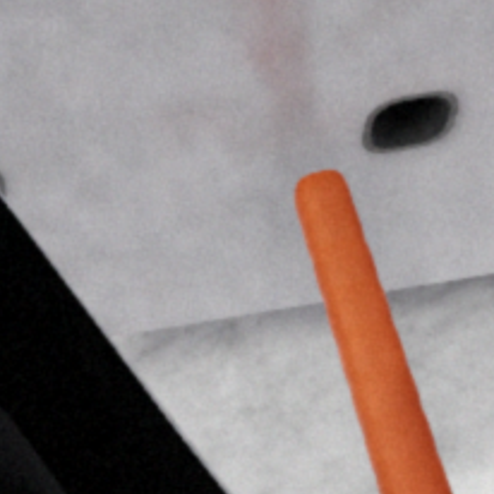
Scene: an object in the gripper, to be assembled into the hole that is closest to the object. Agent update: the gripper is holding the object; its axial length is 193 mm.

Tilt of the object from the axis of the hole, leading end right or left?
left
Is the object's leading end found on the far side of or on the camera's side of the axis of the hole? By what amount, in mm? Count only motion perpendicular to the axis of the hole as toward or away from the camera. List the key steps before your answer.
Leading end at (316, 180), hole at (410, 123)
Gap along the axis ≈ 4.4 mm
Pushed straight in, it lands at (305, 138)
Its miss has a component of 14.6 px towards the camera
Scale that way ≈ 6.02 px/mm
Offset = 14.6 / 6.02 = 2.4 mm
Answer: camera's side, 2.4 mm
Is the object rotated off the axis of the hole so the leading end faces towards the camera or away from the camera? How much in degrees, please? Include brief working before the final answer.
Leading end at (316, 180)
20 mm back along its center line: (381, 385)
If it were straight, that would be at (366, 379)
The difference has a component of 10.2 px away from the camera
At about 4.85 px/mm, that's 10.2 / 4.85 = 2.1 mm
Its rear end leans asin(2.1 / 20) = 6° that way, so its leading end points towards the camera
Answer: towards, 6 degrees
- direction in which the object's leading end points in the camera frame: [-0.25, -0.92, 0.29]
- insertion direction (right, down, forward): [-0.18, -0.91, 0.38]
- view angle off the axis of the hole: 58 degrees
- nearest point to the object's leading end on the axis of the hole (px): (421, 164)
